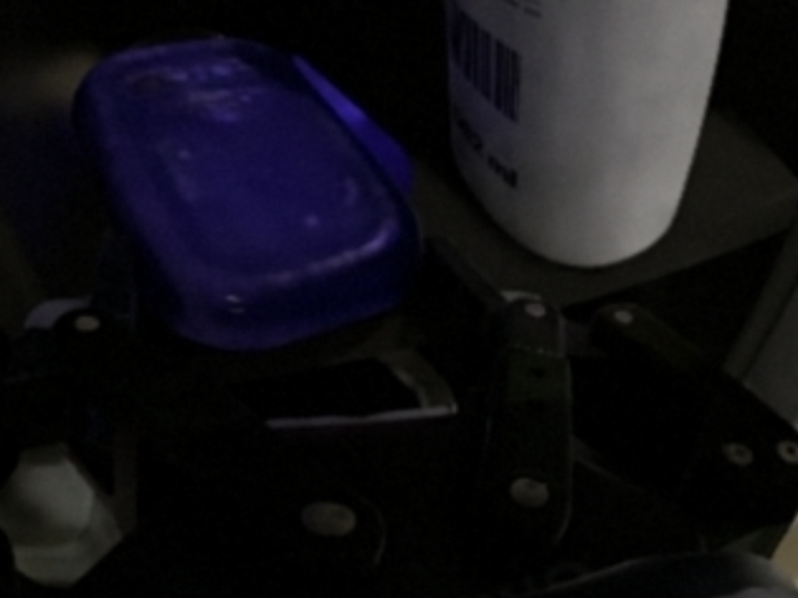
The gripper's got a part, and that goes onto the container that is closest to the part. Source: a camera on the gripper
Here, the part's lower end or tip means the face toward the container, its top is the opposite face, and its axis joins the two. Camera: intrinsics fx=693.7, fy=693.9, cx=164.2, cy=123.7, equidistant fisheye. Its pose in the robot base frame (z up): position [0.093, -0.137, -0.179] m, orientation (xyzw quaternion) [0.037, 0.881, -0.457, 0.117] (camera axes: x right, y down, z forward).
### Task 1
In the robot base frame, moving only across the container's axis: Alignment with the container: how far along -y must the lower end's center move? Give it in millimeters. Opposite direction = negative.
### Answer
32.3
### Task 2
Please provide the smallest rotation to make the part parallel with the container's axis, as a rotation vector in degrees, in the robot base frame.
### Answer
[2, 16, 0]
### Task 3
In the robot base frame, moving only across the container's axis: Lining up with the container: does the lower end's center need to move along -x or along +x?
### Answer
-x
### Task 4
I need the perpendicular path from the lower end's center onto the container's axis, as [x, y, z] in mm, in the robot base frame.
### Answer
[-3.3, -32.3, 0.0]
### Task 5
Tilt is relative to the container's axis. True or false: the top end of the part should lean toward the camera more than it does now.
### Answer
False
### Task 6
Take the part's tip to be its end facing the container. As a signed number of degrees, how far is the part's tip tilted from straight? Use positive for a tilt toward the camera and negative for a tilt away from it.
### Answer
-4°
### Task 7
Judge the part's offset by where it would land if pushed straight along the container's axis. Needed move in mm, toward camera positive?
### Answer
-31.8 mm
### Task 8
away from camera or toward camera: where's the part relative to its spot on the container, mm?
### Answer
toward camera, 31.8 mm
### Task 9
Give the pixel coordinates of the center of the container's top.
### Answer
(247, 139)
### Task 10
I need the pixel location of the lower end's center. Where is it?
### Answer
(232, 170)
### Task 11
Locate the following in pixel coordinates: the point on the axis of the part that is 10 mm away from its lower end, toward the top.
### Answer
(236, 141)
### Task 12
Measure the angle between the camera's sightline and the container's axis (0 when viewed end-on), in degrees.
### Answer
53°
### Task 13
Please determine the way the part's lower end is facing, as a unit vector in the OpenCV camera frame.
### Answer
[-0.03, 0.79, 0.61]
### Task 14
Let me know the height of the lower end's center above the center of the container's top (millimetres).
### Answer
14.5 mm
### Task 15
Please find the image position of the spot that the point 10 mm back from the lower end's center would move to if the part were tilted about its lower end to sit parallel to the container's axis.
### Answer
(225, 141)
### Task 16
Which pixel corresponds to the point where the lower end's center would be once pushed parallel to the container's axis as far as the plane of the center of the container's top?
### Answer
(242, 210)
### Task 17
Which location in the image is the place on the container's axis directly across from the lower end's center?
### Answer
(239, 101)
